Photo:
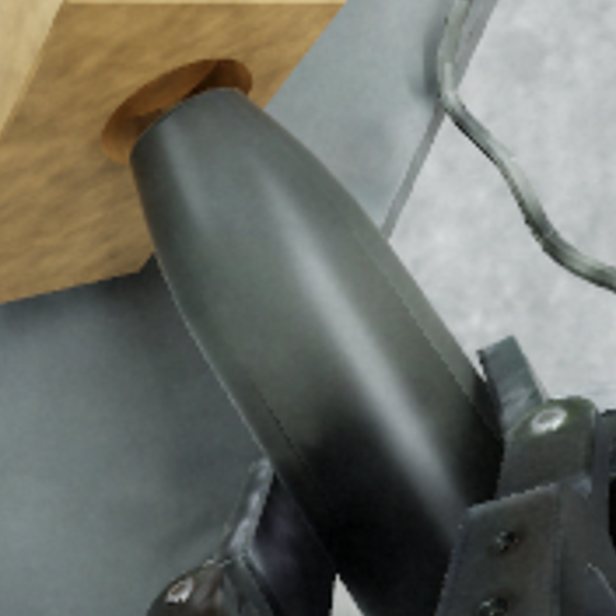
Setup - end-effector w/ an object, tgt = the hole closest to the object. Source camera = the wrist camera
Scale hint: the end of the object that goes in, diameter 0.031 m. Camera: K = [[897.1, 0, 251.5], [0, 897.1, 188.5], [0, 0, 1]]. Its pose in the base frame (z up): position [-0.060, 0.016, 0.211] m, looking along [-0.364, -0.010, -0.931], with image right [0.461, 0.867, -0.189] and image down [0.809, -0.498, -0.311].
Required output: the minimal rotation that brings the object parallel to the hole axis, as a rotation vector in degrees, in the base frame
[0, -9, -4]
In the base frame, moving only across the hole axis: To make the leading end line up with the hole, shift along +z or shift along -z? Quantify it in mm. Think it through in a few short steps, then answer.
Move right ≈ 0.2 mm, along [0.00, 1.00, -0.04]
Move farther from the camera ≈ 0.6 mm, along [0.00, -0.04, -1.00]
z: 0.2 × -0.04 + 0.6 × -1.0 = -0.6 mm
Final answer: -z, 0.6 mm
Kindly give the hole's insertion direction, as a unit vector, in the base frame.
[-1.00, 0.00, 0.00]
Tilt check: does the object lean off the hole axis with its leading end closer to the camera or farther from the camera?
closer
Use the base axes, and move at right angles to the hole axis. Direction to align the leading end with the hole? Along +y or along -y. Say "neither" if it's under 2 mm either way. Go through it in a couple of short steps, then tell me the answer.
Move right ≈ 0.2 mm, along [0.00, 1.00, -0.04]
Move farther from the camera ≈ 0.6 mm, along [0.00, -0.04, -1.00]
y: 0.2 × 1.0 + 0.6 × -0.04 = 0.2 mm
Final answer: neither
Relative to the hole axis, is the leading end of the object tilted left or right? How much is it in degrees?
left, 4°
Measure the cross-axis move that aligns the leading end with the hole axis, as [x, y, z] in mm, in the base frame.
[0.0, 0.2, -0.6]
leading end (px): (182, 123)
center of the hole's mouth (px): (178, 114)
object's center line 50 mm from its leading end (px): (329, 349)
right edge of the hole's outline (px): (251, 74)
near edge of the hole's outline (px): (157, 76)
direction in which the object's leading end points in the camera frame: [-0.54, -0.82, 0.21]
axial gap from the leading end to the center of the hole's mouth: 2.5 mm
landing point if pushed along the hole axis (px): (176, 113)
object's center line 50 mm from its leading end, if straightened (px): (310, 355)
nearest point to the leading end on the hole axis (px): (184, 124)
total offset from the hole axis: 0.7 mm
